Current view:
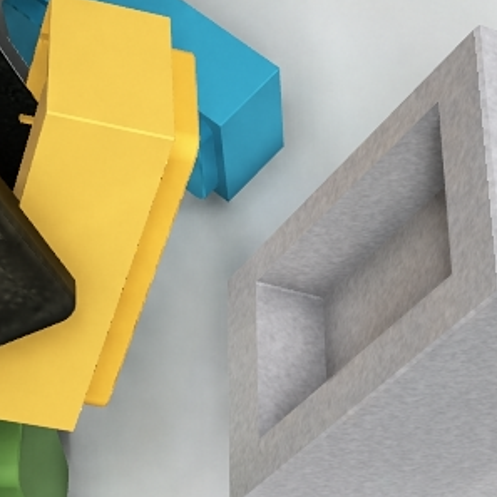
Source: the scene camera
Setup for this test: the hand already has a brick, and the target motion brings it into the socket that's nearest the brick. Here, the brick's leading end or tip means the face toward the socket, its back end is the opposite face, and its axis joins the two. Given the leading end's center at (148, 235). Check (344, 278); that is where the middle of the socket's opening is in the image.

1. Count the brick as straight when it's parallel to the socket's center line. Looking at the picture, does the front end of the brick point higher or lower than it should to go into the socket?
higher
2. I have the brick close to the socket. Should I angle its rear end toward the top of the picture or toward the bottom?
Top
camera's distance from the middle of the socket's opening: 32.4 cm
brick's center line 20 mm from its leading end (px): (27, 211)
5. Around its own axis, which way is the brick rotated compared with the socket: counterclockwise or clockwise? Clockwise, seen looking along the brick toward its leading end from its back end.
counterclockwise
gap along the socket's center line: 34.6 mm
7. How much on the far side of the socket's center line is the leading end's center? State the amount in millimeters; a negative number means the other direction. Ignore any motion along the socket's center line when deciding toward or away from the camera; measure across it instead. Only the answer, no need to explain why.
+3.6
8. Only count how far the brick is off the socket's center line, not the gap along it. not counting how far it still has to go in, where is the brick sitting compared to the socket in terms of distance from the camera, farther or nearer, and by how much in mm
farther, 3.6 mm
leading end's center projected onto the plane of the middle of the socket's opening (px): (333, 281)
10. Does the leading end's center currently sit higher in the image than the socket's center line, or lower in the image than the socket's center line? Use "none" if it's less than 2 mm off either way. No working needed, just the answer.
none
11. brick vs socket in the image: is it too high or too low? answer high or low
low
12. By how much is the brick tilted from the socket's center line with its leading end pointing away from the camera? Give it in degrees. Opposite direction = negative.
-10.0
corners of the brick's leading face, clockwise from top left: (195, 45), (200, 147), (104, 415), (105, 308)
